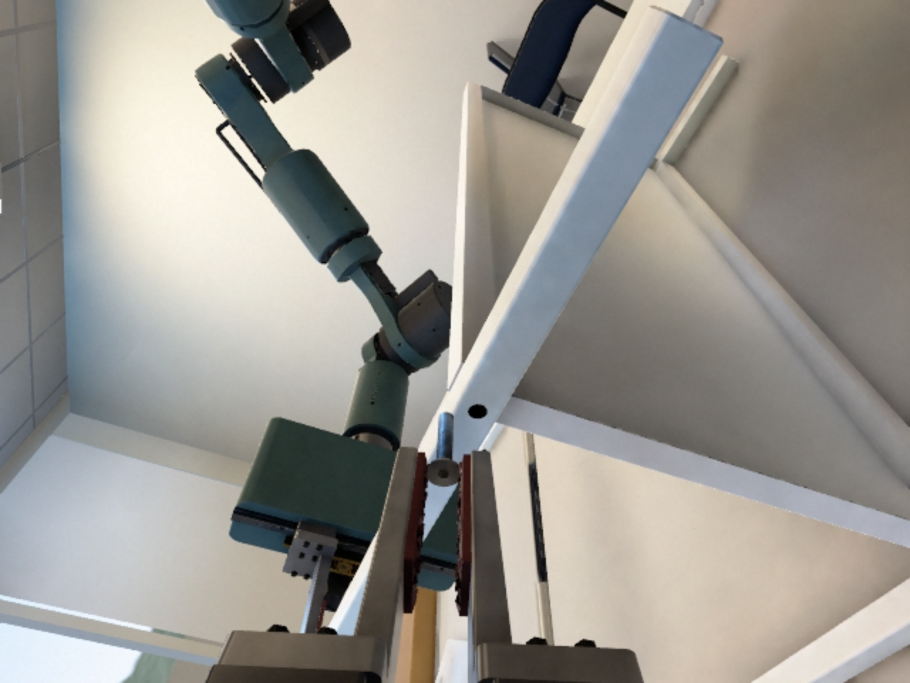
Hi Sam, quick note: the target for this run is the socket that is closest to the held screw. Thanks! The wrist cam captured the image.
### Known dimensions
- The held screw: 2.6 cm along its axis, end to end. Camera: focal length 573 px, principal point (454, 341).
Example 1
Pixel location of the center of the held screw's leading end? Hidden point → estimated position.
(446, 416)
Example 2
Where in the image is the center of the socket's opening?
(477, 411)
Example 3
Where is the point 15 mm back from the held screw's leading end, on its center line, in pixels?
(444, 448)
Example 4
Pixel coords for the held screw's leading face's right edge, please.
(453, 416)
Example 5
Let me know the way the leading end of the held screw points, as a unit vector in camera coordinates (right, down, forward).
[0.02, -0.51, 0.86]
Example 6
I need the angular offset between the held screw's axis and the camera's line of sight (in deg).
38 degrees
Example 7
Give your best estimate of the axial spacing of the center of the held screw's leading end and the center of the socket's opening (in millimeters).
5.1 mm
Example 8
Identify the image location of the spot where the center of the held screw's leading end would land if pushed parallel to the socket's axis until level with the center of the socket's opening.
(446, 405)
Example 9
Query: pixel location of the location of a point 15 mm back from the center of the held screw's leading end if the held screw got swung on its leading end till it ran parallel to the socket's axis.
(444, 450)
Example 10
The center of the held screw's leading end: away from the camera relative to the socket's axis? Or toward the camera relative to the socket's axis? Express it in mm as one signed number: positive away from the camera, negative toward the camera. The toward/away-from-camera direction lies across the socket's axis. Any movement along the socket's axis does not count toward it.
-2.1
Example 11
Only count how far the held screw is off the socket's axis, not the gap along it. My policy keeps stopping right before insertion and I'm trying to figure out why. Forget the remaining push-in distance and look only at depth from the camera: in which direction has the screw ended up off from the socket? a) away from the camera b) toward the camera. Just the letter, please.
b
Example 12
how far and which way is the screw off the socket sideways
10.1 mm left
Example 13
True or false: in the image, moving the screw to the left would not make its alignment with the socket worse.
False
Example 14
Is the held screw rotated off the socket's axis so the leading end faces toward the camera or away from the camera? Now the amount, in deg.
Away, 4 degrees
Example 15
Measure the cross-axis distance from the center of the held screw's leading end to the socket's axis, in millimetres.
10.3 mm
